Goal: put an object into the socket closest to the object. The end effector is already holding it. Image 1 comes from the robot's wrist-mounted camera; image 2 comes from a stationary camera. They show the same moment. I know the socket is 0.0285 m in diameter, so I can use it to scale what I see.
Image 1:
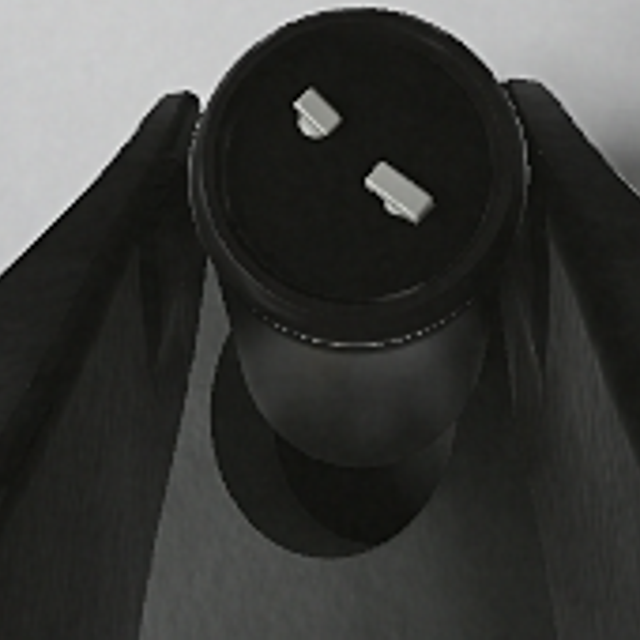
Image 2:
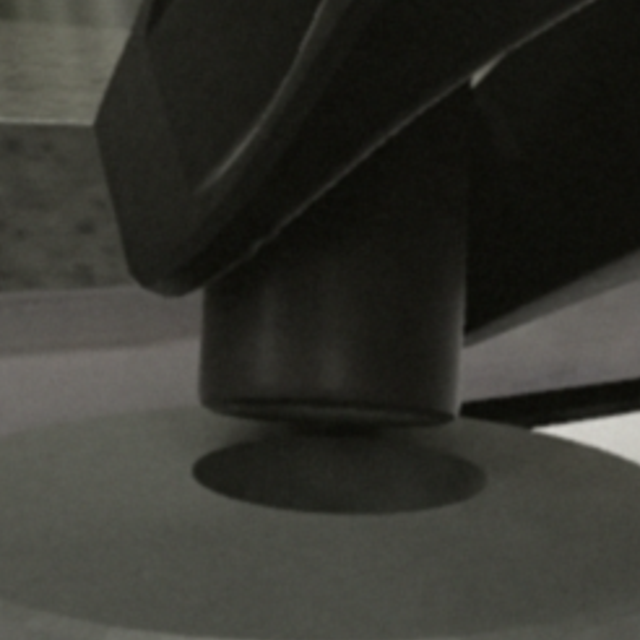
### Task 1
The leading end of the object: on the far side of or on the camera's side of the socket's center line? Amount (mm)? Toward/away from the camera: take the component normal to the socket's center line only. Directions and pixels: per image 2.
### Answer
7.9 mm to the far side

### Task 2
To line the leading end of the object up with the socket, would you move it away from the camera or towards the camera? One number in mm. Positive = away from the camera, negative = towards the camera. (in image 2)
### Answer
-7.9

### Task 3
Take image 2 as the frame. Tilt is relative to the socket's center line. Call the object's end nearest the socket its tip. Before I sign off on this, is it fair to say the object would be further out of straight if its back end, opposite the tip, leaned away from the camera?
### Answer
Yes

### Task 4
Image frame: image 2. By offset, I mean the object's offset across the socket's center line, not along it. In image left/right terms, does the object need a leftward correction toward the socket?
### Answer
No

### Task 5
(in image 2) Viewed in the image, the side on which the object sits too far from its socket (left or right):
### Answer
Left
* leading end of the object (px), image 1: [362, 325]
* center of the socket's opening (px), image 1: [331, 399]
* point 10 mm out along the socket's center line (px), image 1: [310, 393]
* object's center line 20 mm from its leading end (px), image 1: [360, 258]
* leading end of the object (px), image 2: [332, 418]
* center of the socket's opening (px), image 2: [345, 468]
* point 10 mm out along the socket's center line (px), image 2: [350, 369]
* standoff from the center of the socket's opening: 3.4 mm
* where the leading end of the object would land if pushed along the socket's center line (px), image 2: [331, 449]
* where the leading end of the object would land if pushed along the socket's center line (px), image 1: [368, 329]
